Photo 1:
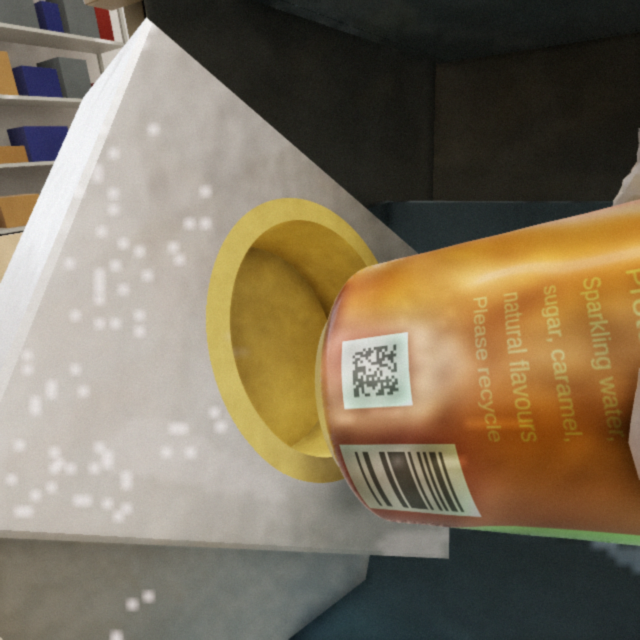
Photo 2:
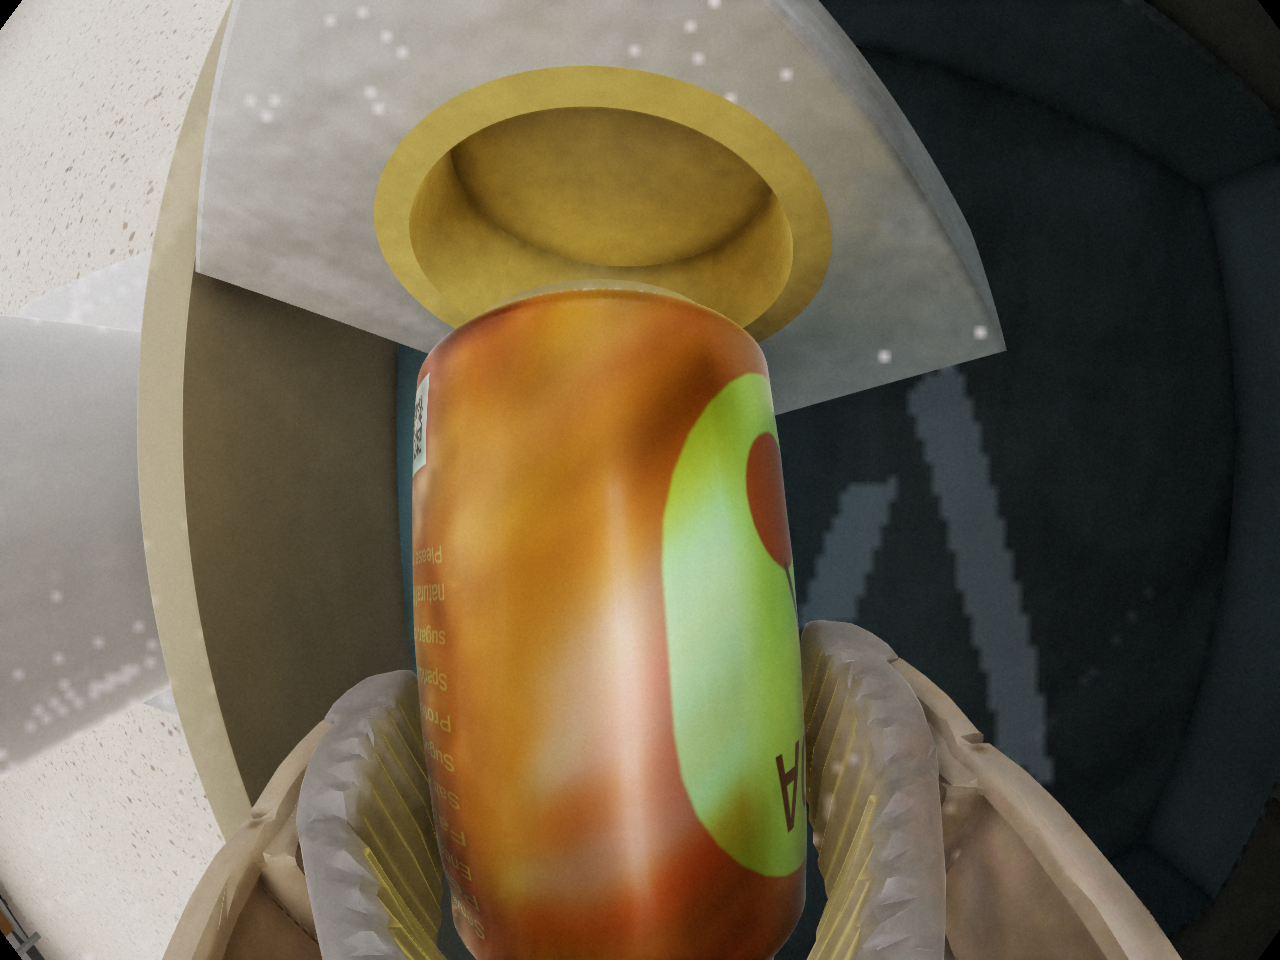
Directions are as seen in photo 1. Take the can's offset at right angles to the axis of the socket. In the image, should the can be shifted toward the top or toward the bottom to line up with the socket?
Toward the top
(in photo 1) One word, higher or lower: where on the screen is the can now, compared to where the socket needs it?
lower
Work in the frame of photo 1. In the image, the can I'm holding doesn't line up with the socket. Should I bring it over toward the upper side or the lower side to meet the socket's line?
upper
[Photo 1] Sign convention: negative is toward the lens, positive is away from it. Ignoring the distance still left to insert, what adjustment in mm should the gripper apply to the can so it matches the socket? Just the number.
-4.1
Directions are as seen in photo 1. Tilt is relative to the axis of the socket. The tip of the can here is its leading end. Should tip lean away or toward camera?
away
